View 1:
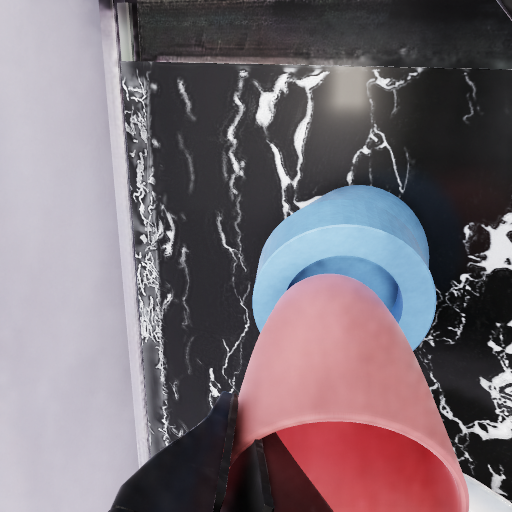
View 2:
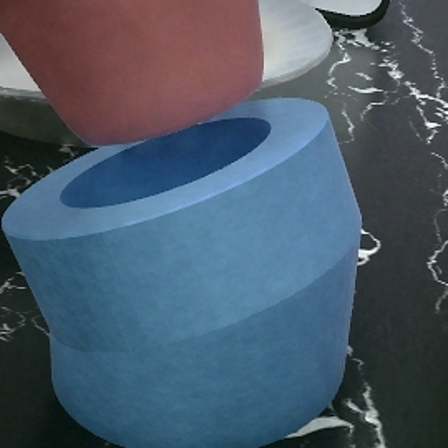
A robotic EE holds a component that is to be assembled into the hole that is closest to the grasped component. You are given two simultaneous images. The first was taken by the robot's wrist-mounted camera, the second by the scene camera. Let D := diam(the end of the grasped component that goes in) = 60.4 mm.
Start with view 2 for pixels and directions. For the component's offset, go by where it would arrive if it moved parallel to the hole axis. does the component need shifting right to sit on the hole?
no

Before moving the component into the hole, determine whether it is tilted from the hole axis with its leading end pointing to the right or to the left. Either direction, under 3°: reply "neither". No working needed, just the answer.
neither

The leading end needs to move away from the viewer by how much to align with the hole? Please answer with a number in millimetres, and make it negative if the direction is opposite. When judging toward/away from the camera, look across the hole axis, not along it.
4.3

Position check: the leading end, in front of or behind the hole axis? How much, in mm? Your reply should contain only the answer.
In front, 4.3 mm

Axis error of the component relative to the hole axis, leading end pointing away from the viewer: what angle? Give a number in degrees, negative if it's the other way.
0
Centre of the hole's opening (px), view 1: (342,307)
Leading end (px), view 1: (328,316)
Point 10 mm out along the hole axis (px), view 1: (343,318)
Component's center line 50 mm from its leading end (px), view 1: (332,385)
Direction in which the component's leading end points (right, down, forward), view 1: [0.10, -0.46, 0.88]
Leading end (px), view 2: (175,112)
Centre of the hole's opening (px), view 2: (166,159)
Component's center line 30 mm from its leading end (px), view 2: (134,6)
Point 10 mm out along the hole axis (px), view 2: (153,126)
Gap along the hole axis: 12.7 mm
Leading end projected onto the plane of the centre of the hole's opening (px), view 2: (191,155)
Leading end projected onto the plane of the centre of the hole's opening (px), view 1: (328,302)

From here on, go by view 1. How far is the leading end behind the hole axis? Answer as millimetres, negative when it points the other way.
-3.6

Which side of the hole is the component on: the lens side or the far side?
the lens side

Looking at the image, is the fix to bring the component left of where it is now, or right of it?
The fix is to bring it right.

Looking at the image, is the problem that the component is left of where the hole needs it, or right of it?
It's left of it.
